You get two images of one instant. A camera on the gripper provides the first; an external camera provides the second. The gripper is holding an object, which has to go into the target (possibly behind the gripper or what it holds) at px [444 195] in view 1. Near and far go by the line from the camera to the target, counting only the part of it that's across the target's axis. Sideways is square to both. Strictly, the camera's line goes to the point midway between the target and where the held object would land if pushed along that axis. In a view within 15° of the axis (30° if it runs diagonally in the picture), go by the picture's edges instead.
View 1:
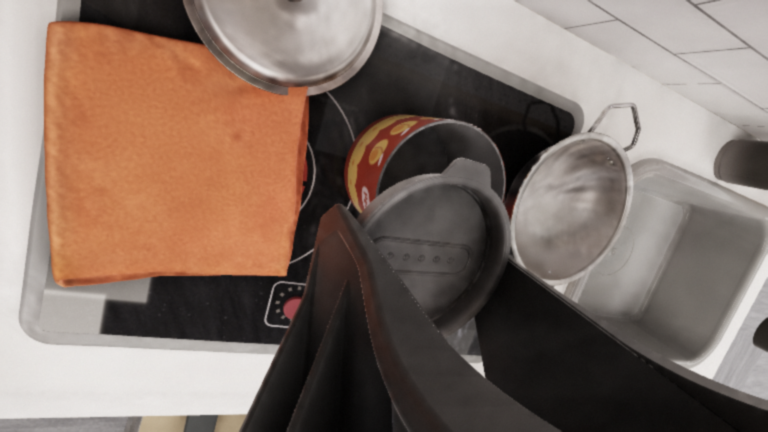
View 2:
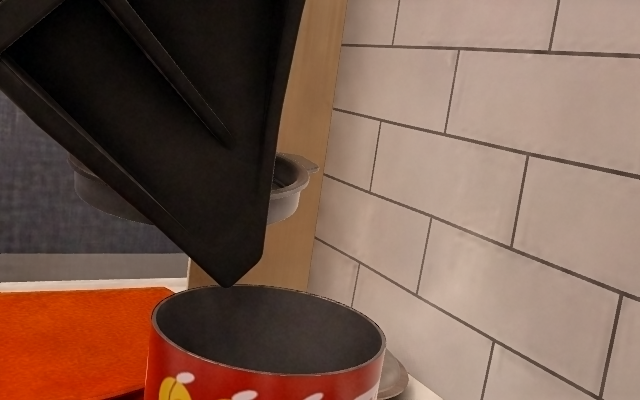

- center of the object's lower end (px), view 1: (419, 256)
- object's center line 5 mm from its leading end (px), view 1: (426, 262)
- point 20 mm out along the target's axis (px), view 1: (469, 207)
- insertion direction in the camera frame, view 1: [-0.34, -0.29, 0.89]
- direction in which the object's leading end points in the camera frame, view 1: [-0.42, -0.37, 0.83]
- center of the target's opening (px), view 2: (270, 322)
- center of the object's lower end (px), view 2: (190, 193)
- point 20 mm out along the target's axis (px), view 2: (280, 253)
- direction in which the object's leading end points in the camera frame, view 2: [-0.14, 0.95, 0.29]
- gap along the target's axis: 31.3 mm
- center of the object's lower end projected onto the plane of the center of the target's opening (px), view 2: (178, 298)
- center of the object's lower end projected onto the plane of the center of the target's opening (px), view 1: (388, 227)
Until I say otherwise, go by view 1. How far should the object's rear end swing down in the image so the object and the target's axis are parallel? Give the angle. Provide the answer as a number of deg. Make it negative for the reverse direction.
-1
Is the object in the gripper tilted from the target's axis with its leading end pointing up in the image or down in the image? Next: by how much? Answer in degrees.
1° up
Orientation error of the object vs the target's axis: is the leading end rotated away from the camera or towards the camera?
towards
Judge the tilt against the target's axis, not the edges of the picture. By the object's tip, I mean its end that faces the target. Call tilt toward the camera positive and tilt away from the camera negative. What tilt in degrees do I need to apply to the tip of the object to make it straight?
-7°
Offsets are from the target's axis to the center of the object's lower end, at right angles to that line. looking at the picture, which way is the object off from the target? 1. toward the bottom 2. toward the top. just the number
1
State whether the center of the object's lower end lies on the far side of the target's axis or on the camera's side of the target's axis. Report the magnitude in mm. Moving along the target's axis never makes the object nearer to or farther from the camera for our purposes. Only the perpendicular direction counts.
14.3 mm to the camera's side
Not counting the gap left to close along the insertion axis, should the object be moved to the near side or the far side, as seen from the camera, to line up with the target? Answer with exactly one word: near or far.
far
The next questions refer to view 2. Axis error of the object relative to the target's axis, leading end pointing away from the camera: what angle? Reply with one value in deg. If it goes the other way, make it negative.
7
